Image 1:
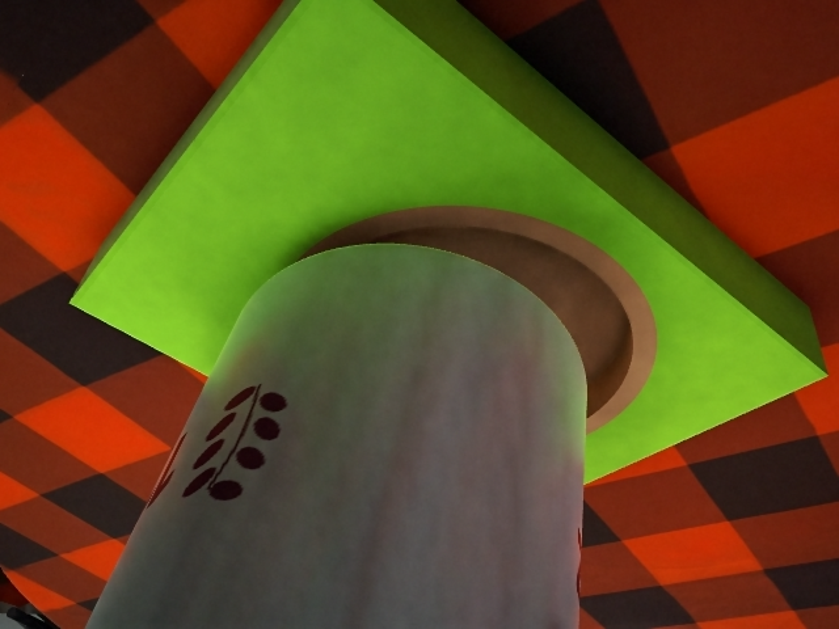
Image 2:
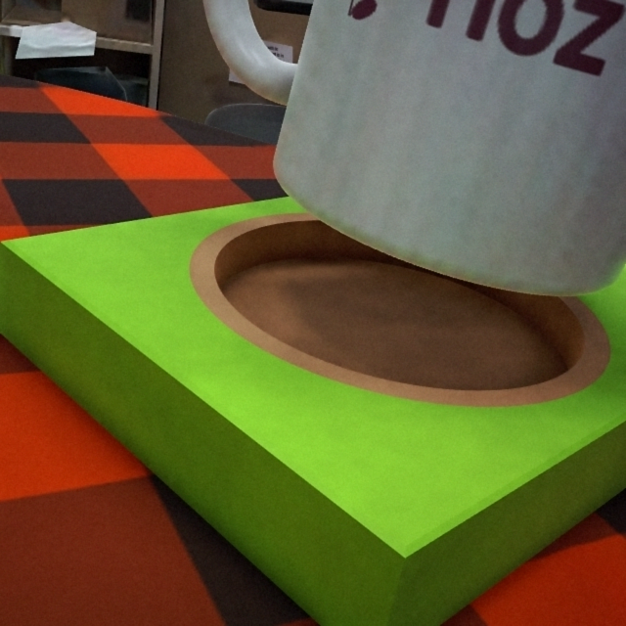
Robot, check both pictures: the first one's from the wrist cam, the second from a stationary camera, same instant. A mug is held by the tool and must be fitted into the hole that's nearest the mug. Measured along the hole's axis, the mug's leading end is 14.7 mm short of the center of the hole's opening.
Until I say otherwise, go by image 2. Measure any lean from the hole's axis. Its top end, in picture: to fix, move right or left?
left
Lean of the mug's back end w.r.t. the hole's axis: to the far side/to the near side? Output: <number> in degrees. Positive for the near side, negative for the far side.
-3
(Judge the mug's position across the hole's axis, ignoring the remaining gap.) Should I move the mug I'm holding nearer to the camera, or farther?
I should move it nearer.
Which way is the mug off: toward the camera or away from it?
Away from the camera, 11.7 mm.
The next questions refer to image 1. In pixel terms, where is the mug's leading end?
(406, 378)
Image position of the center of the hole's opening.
(458, 353)
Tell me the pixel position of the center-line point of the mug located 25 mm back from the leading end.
(386, 463)
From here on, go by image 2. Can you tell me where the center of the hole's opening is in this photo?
(398, 290)
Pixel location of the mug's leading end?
(440, 220)
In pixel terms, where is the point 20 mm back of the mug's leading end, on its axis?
(469, 138)
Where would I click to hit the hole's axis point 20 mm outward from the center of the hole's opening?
(416, 208)
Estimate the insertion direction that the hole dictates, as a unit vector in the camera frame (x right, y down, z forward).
[-0.16, 0.89, 0.44]
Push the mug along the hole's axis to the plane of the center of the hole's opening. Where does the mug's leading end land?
(427, 277)
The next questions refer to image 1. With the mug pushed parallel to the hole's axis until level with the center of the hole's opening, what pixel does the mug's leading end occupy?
(414, 331)
